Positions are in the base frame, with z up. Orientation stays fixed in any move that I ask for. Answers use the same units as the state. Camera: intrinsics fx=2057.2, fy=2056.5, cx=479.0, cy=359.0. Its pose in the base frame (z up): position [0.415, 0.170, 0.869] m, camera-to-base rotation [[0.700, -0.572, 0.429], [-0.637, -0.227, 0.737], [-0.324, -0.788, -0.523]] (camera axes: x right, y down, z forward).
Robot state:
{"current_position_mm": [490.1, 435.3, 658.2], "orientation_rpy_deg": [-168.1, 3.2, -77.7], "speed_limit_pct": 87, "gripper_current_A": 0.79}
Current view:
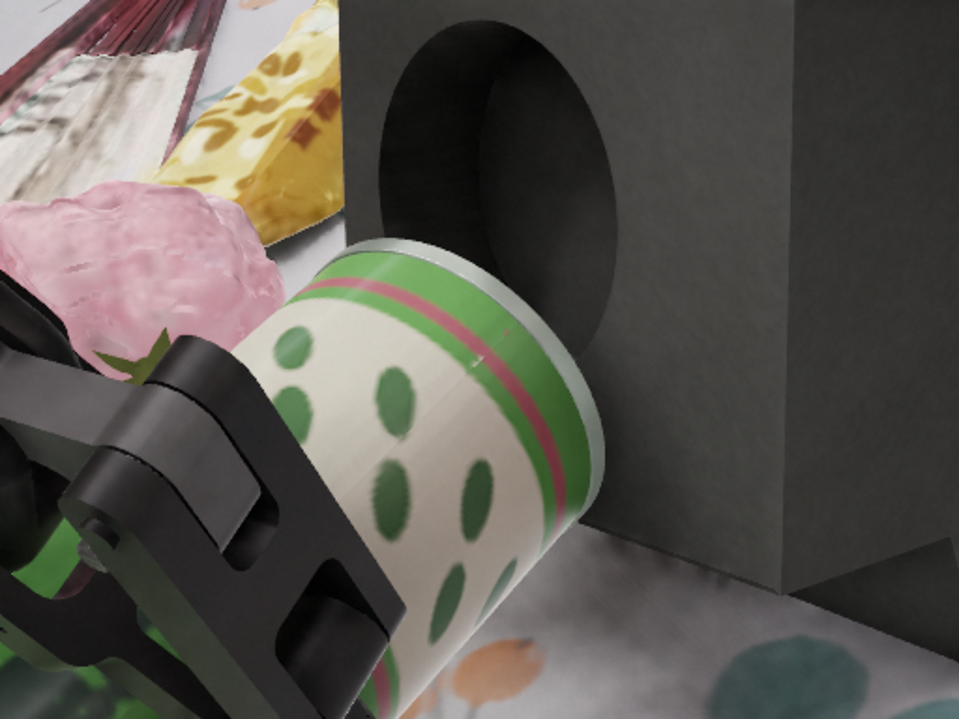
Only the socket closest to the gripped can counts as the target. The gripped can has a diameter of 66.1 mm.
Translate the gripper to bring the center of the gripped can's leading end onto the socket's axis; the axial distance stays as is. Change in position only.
[13.6, 8.9, 28.0]
